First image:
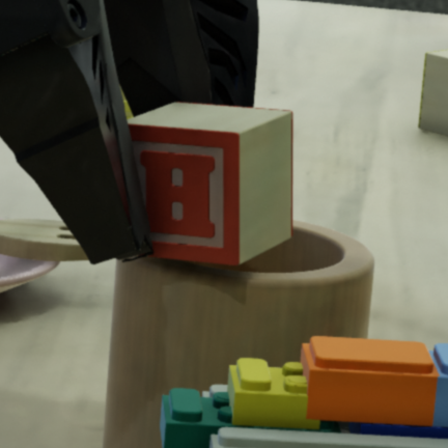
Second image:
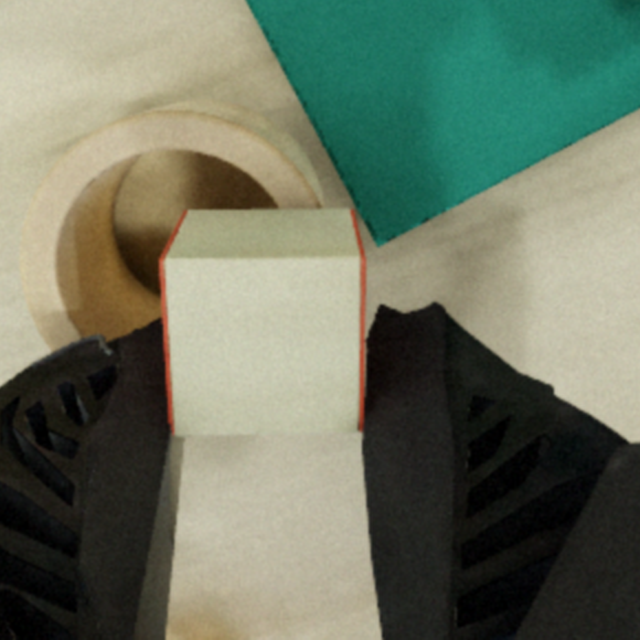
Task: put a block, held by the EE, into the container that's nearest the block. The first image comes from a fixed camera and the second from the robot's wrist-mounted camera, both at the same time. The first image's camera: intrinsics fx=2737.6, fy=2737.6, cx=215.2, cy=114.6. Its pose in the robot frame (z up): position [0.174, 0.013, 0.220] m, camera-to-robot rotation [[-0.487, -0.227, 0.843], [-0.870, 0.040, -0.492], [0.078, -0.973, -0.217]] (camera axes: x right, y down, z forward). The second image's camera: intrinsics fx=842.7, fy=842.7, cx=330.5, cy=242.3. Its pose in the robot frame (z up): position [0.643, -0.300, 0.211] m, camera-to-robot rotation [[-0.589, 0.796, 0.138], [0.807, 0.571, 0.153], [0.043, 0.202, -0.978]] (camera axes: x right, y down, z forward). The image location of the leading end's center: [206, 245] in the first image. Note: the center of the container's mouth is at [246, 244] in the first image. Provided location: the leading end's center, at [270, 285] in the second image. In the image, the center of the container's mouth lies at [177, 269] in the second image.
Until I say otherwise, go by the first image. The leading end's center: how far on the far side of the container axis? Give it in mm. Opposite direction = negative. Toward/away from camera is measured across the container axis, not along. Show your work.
The first image: leading end at [206, 245], container at [246, 244]
The second image: leading end at [270, 285], container at [177, 269]
Let g be the gap along the axis, d the offset away from the first image's camera, and s the offset to the right in the first image
s ≈ -9.0 mm
In the first image it looks -1.0 mm out along the axis: 0.97 g + 0.26 d = -1.0
In the second image it looks -5.9 mm out along the axis: 0.27 g + 0.78 d - 0.56 s = -5.9
Solving: g = 3.0 mm, d = -15.1 mm
=> -15.1

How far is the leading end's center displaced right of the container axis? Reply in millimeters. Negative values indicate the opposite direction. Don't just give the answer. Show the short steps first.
Leading end at [206, 245], container at [246, 244]
Gap along the axis ≈ 3.1 mm
Pushed straight in, it lands at [205, 258]
Its miss has a component of 40.3 px left
Scale that way ≈ 4.47 px/mm
Offset = 40.3 / 4.47 = 9.0 mm
=> -9.0

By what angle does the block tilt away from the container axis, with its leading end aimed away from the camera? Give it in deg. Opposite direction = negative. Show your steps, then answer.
Leading end at [206, 245]
20 mm back along its center line: [205, 156]
If it were straight, that would be at [213, 157]
The difference has a component of 0.8 px away from the camera
At about 1.06 px/mm, that's 0.8 / 1.06 = 0.8 mm
Its rear end leans asin(0.8 / 20) = 2° that way, so its leading end points towards the camera
=> -2
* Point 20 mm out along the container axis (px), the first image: [253, 158]
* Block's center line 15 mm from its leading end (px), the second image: [268, 315]
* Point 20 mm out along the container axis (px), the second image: [160, 298]
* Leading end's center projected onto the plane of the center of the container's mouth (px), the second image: [271, 281]
